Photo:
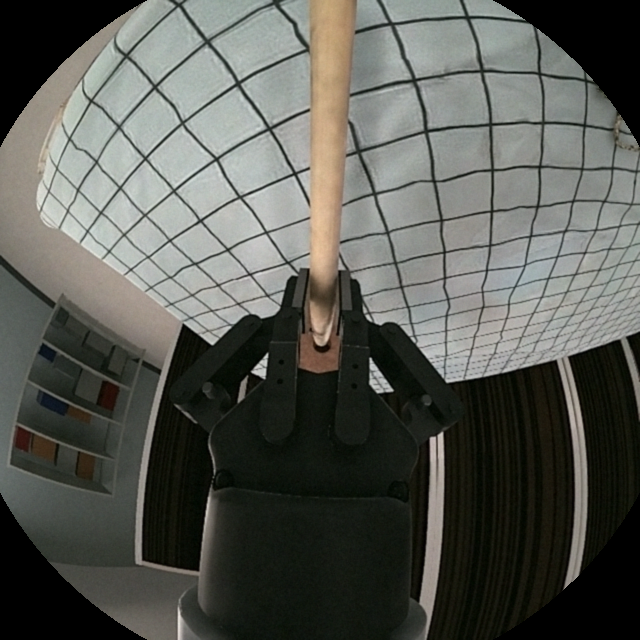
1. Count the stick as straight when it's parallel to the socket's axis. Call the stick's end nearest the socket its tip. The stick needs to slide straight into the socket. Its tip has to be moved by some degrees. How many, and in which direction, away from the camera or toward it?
4 degrees, away from the camera.
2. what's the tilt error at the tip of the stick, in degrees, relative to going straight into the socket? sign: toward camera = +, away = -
+4°
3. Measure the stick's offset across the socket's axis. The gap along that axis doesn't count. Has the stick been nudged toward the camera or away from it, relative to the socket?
Toward it
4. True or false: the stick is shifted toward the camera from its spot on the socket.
True
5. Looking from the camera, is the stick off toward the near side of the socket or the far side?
Near side
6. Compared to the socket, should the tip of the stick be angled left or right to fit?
Right.
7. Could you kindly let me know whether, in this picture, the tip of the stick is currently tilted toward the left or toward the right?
The tip is tilted toward the left.
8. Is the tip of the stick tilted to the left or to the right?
The tip is tilted to the left.
